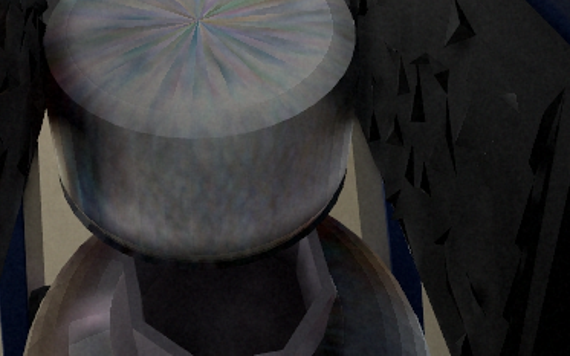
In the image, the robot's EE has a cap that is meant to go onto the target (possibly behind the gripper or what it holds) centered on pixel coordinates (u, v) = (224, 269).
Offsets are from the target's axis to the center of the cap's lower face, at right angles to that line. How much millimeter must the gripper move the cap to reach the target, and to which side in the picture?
3 mm to the right
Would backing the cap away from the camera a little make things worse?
Yes
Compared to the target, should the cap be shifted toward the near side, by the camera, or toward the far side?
Toward the near side, 6 mm.
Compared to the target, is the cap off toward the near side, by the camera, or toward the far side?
Toward the far side, 6 mm.
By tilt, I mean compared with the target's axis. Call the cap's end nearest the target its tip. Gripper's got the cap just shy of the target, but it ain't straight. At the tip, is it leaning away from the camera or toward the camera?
Toward
